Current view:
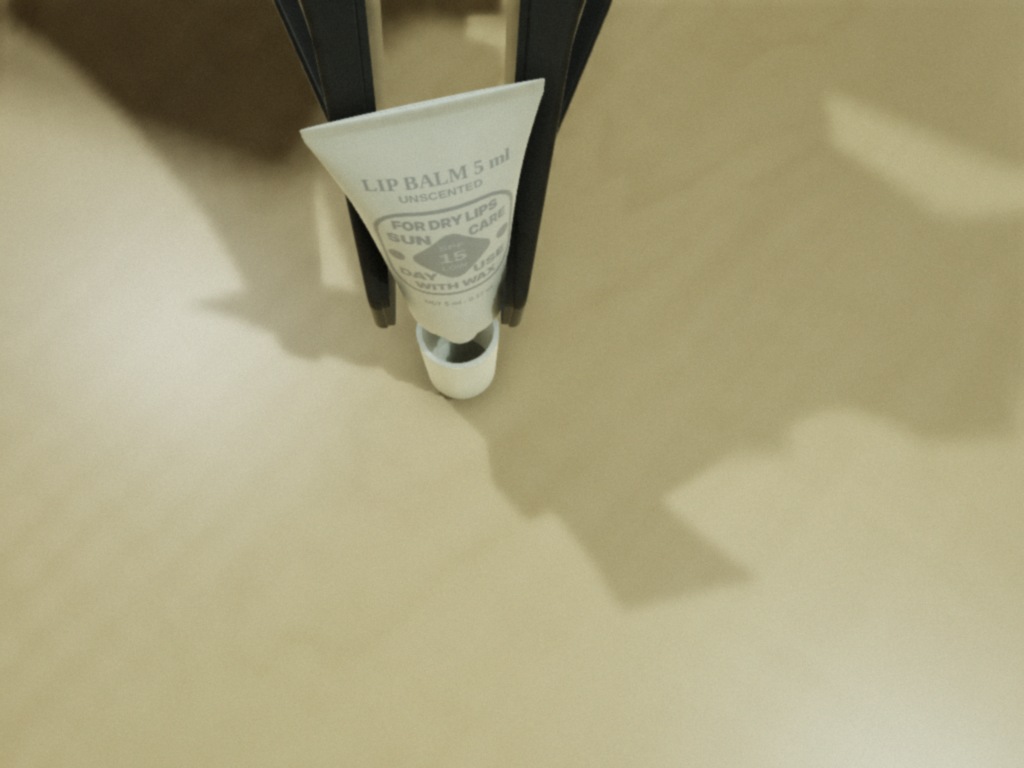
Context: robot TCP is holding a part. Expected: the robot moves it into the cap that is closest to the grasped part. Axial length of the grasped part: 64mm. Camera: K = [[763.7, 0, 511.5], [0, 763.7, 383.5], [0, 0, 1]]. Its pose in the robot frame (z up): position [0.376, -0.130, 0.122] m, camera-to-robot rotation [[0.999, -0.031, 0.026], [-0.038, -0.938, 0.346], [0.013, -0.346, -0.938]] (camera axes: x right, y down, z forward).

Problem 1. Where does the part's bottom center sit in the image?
(460, 326)
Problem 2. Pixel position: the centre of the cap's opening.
(457, 329)
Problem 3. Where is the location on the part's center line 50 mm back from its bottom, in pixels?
(437, 178)
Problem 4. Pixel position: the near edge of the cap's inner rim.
(461, 362)
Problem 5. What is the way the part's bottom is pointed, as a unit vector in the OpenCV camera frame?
[-0.01, 0.28, 0.96]
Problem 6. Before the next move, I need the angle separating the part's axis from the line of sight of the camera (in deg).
21°
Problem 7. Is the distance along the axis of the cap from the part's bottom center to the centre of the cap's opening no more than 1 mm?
Yes
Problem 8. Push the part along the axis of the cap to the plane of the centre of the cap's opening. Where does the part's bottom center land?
(460, 328)
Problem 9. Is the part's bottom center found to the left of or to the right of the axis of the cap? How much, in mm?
Right, 0.5 mm
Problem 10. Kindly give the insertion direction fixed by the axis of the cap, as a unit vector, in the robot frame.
[0.00, 0.00, -1.00]
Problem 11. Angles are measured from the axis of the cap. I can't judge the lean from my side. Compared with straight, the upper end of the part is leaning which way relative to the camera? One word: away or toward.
toward
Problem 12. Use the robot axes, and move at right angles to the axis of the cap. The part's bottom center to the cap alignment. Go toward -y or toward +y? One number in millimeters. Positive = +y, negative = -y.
-0.2
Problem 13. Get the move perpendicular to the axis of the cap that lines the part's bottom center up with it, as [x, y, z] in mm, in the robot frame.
[-0.5, -0.2, 0.0]
